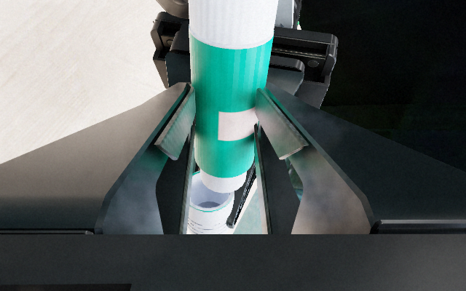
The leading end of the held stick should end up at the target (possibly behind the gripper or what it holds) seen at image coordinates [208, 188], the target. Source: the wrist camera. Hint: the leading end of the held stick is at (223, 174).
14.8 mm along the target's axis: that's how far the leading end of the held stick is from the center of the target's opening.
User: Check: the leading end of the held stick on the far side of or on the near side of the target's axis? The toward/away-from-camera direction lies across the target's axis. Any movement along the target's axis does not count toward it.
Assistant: Near side
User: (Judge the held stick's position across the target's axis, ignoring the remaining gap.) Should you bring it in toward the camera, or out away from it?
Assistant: Out away from it
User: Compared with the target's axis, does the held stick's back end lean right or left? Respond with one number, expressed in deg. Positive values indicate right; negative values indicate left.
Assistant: 0
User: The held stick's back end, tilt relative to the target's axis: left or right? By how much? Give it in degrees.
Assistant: 0°
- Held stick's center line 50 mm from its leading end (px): (228, 75)
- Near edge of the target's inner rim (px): (207, 208)
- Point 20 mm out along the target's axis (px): (208, 161)
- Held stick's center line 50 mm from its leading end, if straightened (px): (228, 76)
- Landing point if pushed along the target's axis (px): (222, 193)
